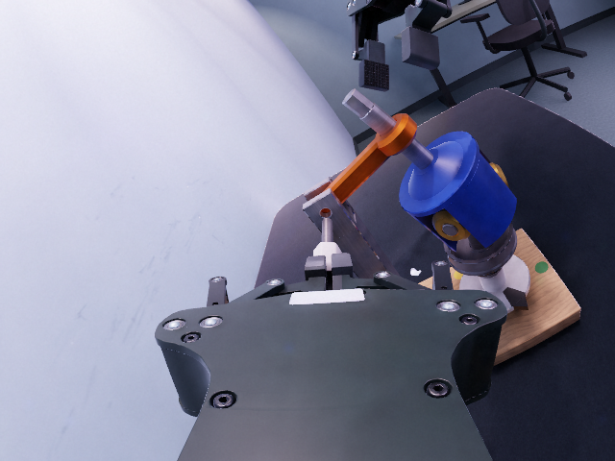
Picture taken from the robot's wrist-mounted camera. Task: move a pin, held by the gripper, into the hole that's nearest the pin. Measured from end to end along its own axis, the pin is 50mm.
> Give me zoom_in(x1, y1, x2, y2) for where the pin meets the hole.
zoom_in(290, 180, 390, 280)
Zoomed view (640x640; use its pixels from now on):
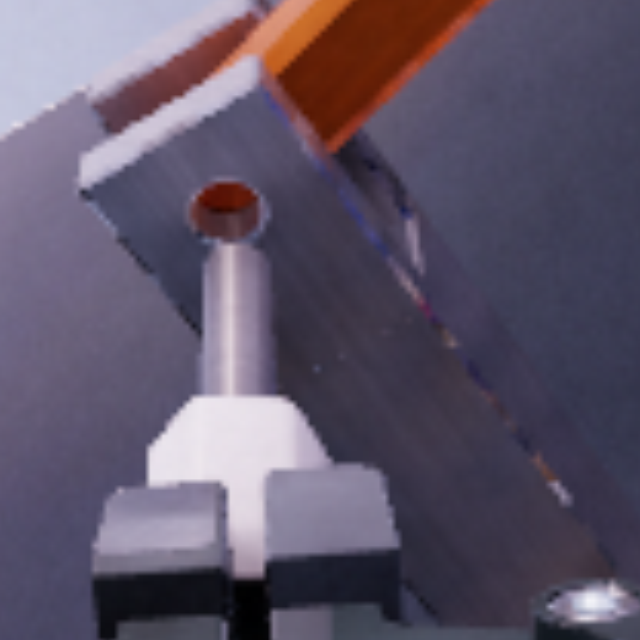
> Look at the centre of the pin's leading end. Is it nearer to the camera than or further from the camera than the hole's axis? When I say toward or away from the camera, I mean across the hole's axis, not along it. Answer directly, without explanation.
further
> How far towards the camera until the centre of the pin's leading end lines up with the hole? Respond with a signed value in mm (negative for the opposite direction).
2.5
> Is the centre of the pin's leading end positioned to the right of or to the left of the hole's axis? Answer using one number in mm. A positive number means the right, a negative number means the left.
0.9
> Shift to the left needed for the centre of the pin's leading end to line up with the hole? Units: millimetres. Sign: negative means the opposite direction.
0.9
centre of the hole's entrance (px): x=227, y=213
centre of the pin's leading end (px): x=237, y=266
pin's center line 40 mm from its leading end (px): x=238, y=555
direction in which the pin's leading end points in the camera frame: [0.05, -0.56, 0.83]
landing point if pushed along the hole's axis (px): x=236, y=236
